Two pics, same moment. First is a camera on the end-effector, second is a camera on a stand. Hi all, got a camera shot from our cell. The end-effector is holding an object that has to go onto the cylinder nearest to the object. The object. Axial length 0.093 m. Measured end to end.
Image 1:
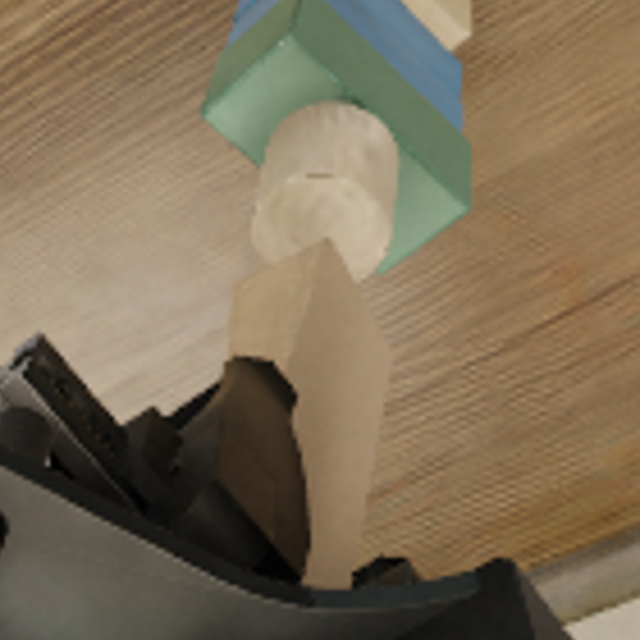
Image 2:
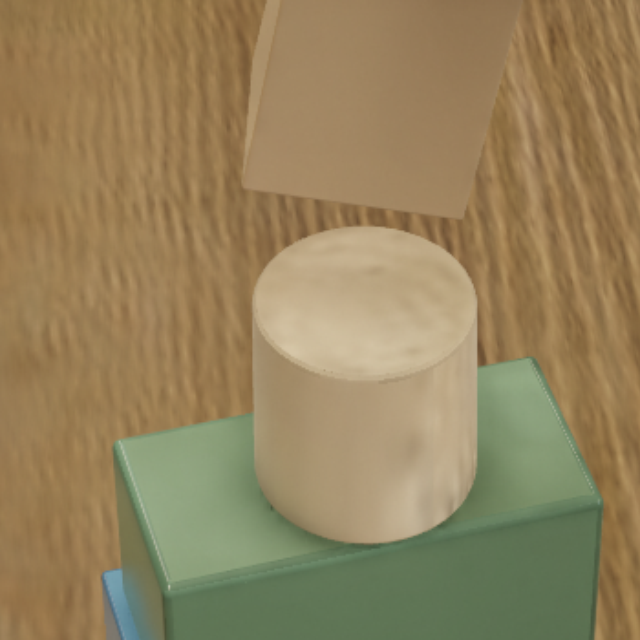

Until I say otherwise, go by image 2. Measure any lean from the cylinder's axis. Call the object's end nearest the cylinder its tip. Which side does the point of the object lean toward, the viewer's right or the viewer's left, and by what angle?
The viewer's left, 10°
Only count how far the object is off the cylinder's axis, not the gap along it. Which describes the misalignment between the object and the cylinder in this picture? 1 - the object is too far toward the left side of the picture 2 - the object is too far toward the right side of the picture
1
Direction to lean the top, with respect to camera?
Away from the camera.
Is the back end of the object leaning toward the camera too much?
Yes
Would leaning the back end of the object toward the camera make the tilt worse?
Yes
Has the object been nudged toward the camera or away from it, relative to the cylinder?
Toward it
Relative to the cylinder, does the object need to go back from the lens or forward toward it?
Back from the lens, 2 mm.
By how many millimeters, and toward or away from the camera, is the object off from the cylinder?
2 mm toward the camera.
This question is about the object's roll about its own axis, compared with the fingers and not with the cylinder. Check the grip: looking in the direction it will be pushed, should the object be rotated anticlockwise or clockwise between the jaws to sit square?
It should be rotated anticlockwise between the jaws.
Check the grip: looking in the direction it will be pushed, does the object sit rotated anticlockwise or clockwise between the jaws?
It sits rotated clockwise between the jaws.
